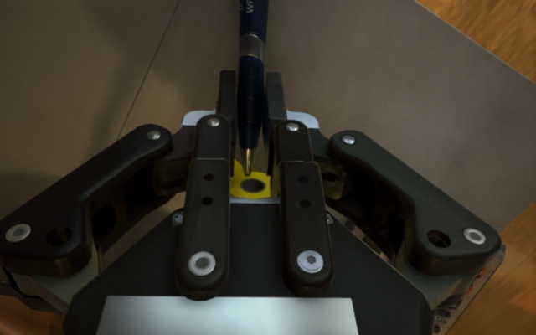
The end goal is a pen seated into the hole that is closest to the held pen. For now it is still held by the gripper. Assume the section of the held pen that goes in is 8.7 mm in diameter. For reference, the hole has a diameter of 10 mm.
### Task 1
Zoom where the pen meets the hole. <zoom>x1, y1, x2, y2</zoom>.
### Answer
<zoom>180, 100, 290, 210</zoom>
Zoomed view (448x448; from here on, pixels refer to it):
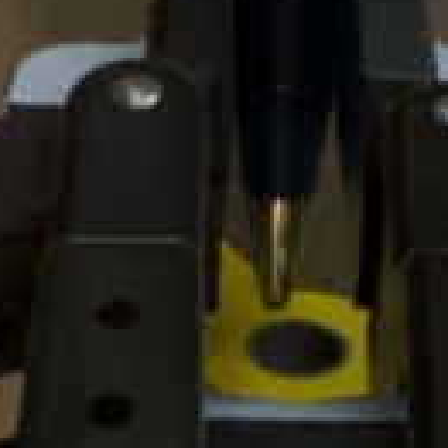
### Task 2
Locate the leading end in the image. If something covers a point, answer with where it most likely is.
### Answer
(274, 305)
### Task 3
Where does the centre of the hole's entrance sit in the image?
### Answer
(297, 348)
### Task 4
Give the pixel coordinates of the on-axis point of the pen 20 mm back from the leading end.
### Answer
(281, 142)
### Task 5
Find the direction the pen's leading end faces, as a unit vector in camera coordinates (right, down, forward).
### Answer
[-0.06, 0.88, 0.47]
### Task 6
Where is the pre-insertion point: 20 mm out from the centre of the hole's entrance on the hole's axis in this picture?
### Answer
(307, 190)
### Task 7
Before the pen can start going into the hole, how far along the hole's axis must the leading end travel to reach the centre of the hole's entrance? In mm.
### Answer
3.0 mm
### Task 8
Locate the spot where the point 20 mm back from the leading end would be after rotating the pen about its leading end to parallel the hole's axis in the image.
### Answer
(282, 146)
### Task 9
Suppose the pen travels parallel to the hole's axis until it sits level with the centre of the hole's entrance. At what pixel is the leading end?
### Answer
(273, 328)
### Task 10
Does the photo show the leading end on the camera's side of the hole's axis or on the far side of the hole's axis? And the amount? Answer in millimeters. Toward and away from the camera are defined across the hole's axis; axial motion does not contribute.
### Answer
3.8 mm to the far side
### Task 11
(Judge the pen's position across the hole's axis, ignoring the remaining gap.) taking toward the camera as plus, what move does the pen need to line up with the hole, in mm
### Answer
+3.8 mm
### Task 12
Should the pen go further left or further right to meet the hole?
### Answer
right
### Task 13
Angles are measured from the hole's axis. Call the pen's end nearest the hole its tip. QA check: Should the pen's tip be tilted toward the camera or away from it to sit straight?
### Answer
The tip should be tilted 3° away from the camera.
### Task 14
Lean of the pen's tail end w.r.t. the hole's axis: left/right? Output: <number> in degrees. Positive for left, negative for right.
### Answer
+1
